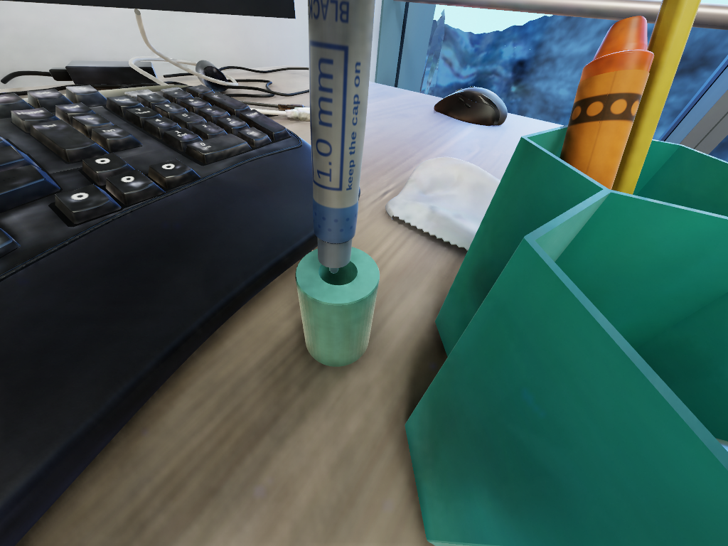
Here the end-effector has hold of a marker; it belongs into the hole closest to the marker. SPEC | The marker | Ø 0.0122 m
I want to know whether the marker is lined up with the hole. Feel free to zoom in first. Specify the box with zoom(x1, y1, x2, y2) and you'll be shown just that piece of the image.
zoom(290, 100, 530, 340)
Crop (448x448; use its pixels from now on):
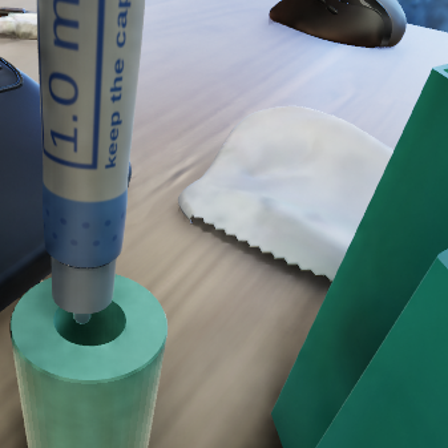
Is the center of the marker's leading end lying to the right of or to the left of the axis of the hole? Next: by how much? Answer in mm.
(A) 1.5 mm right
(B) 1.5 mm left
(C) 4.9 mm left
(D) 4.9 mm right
B
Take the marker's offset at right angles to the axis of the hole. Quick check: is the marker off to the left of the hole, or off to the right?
It's off to the left.
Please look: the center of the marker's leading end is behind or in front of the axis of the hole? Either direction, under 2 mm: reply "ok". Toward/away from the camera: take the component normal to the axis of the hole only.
In front
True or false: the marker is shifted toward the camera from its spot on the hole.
True
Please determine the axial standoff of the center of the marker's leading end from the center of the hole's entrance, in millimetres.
2.0 mm
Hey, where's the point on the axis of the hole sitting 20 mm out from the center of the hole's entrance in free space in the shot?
(91, 228)
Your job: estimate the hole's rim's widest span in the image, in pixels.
73 px
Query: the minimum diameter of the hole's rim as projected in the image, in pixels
51 px
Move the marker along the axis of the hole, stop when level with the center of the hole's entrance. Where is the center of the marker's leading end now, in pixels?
(81, 329)
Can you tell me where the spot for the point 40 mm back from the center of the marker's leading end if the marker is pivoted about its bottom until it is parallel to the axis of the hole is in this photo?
(80, 87)
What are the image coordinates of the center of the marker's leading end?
(81, 321)
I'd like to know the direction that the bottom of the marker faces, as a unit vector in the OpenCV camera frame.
[-0.10, 0.73, 0.67]
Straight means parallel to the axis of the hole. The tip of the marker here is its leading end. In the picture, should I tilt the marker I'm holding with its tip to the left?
No
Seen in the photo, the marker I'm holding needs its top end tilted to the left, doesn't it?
Yes
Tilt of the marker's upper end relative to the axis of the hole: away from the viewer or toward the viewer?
Away
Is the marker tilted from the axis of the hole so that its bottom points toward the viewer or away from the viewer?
Toward
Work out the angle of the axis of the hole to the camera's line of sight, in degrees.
45.3°
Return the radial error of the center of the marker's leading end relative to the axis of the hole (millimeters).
3.1 mm
